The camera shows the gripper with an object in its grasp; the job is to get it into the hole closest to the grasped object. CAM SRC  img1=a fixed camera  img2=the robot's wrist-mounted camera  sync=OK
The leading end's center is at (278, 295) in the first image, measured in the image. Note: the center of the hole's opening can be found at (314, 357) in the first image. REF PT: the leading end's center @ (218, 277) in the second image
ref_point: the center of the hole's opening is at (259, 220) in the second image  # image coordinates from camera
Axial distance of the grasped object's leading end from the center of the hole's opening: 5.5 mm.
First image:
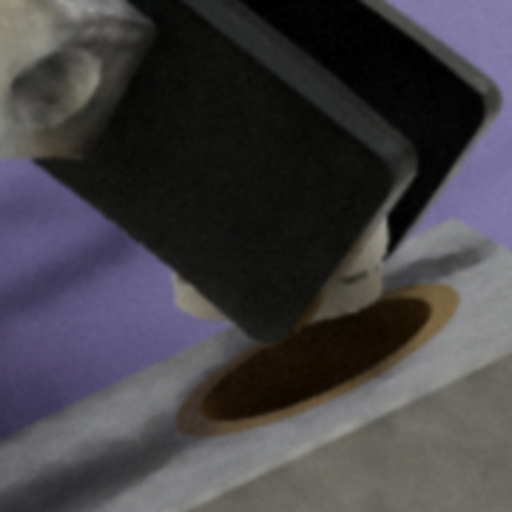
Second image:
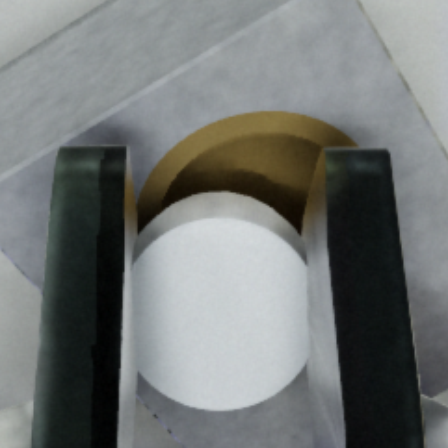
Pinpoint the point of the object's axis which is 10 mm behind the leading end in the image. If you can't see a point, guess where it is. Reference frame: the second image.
(219, 305)

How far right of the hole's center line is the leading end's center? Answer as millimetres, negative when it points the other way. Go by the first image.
-1

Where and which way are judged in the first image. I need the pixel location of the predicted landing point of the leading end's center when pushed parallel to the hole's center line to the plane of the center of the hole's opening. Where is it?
(300, 344)

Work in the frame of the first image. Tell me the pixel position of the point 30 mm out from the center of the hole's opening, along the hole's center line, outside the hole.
(181, 66)

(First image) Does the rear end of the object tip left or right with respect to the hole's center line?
right

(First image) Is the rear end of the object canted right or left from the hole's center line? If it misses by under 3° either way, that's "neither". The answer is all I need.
right

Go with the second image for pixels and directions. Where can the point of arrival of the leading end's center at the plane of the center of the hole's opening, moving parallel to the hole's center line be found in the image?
(213, 249)

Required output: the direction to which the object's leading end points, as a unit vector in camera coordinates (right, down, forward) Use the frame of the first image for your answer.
[0.05, 0.91, 0.42]

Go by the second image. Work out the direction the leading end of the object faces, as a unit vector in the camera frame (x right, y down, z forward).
[-0.01, -0.13, 0.99]

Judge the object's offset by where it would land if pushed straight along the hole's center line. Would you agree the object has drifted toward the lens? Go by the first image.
No

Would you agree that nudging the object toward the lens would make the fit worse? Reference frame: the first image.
No

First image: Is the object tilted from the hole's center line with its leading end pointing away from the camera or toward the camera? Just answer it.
away

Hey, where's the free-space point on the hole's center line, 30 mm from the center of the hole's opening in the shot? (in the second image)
(311, 399)

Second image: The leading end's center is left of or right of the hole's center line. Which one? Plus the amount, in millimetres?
left, 6 mm
